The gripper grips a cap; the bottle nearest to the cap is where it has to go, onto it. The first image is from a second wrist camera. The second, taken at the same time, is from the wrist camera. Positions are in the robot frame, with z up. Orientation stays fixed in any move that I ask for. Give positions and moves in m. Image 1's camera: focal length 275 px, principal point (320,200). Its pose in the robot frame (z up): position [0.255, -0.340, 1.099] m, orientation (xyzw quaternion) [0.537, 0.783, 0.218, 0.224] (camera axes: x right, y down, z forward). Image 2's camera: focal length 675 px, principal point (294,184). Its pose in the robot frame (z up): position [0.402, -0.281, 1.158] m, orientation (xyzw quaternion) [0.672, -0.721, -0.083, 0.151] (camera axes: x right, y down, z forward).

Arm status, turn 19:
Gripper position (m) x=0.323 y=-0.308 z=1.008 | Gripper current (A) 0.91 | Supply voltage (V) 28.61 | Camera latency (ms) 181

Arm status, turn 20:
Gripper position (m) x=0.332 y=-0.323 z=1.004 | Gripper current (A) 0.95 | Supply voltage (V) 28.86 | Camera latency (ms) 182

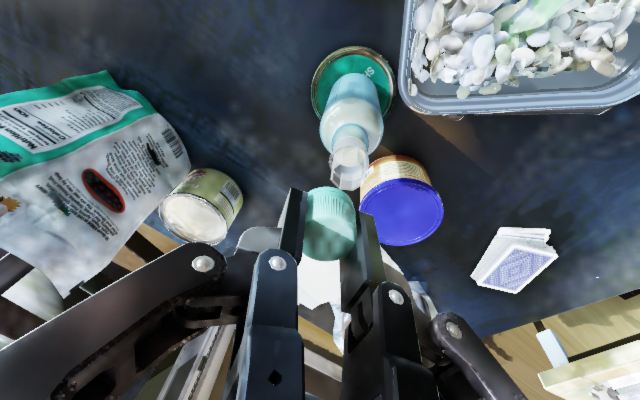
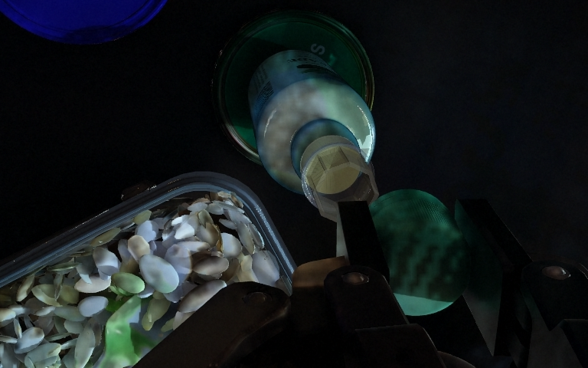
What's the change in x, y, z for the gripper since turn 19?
x=0.009 y=-0.015 z=-0.004
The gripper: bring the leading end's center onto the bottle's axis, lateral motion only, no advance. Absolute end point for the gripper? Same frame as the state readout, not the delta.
x=0.331 y=-0.314 z=1.004
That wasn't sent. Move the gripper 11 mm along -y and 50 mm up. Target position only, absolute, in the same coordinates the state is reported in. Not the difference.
x=0.332 y=-0.334 z=1.054
